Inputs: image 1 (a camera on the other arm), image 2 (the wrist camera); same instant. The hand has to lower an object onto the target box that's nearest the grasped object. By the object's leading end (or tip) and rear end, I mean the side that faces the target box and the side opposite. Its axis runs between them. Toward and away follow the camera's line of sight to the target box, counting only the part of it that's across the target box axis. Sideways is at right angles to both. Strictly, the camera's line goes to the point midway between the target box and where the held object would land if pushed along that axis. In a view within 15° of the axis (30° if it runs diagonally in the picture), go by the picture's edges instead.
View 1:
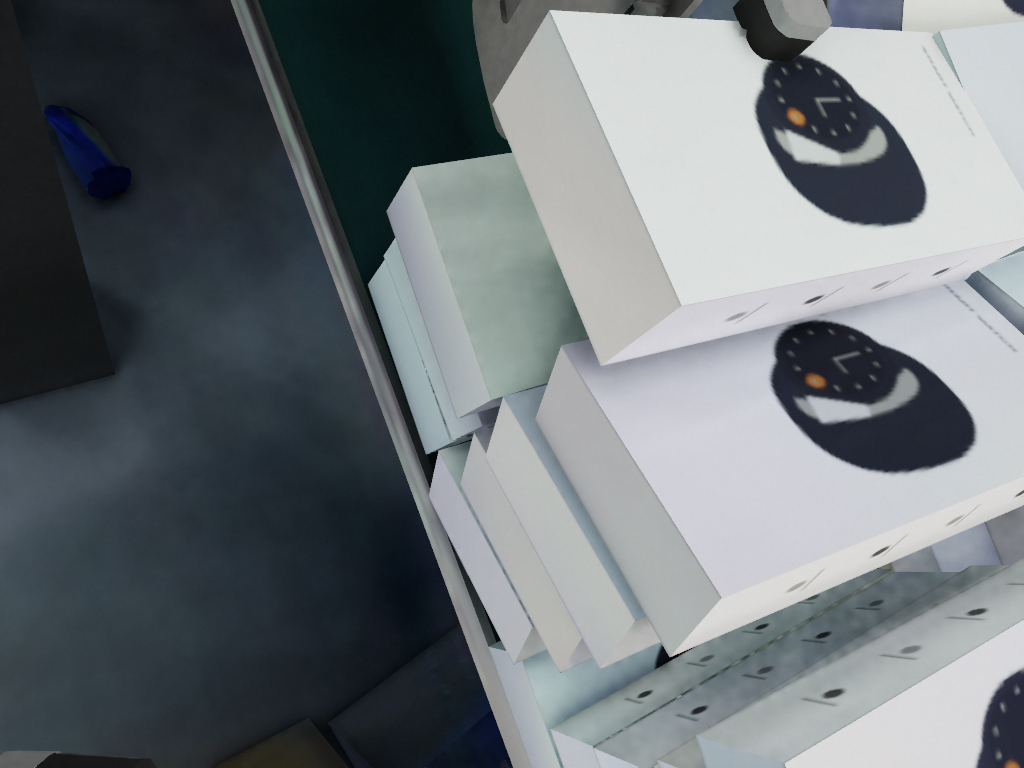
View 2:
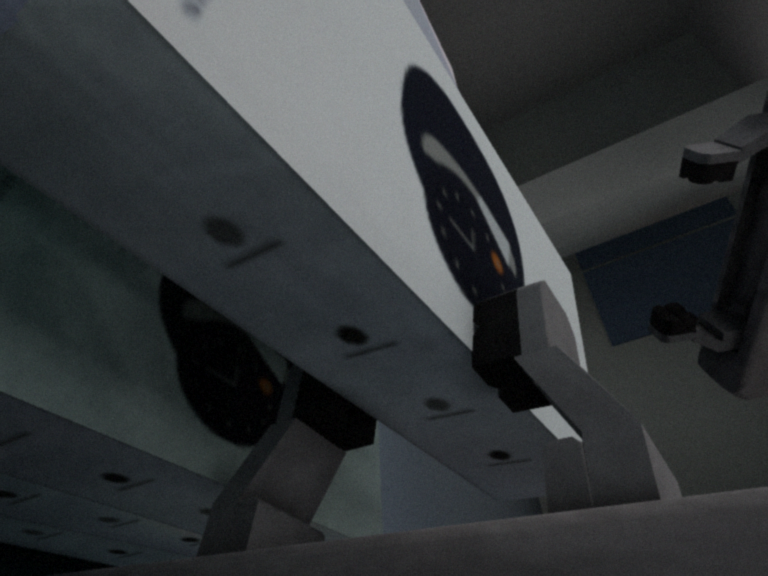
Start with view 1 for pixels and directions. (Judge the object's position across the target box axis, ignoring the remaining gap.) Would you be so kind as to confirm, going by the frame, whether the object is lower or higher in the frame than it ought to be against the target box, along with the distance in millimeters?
Lower, 9.8 mm

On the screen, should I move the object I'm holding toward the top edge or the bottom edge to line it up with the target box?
top

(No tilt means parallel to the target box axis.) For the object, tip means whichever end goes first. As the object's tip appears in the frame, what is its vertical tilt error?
Tip tilted down

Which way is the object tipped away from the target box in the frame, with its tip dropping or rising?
dropping

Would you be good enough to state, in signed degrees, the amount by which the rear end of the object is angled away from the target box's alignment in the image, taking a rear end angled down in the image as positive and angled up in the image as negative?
-6.2°

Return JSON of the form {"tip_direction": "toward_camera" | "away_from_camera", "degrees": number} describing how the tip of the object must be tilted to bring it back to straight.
{"tip_direction": "away_from_camera", "degrees": 7.5}

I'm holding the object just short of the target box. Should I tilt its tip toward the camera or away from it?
Away from the camera.

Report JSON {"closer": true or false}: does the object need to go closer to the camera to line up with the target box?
{"closer": true}

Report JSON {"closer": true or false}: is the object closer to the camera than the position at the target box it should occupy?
{"closer": false}

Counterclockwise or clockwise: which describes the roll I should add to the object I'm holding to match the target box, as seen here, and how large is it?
Counterclockwise, 2.2°.

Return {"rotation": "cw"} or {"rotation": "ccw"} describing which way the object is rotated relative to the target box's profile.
{"rotation": "cw"}
